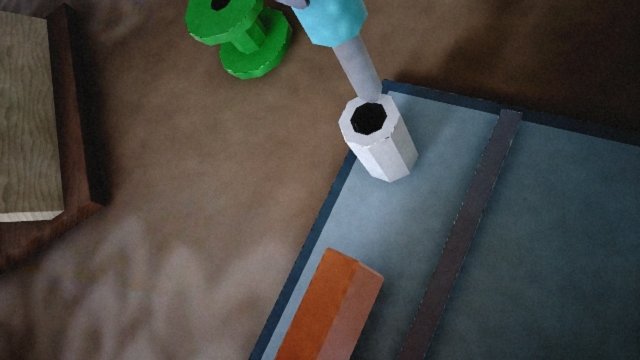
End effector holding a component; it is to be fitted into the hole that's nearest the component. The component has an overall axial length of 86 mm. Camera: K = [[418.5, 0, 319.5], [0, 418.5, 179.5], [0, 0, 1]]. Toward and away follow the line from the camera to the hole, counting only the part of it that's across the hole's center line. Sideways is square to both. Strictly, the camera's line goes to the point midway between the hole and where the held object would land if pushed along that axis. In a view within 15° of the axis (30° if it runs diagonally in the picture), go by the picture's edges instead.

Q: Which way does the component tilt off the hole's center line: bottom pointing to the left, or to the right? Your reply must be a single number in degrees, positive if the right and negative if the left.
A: -1

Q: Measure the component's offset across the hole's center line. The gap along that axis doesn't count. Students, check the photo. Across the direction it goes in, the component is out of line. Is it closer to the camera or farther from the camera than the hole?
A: Farther

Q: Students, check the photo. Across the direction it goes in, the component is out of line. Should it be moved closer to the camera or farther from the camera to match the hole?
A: Closer
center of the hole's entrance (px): x=368, y=118
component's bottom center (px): x=373, y=97
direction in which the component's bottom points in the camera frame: [0.36, 0.35, 0.86]
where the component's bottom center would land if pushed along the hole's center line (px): x=375, y=100
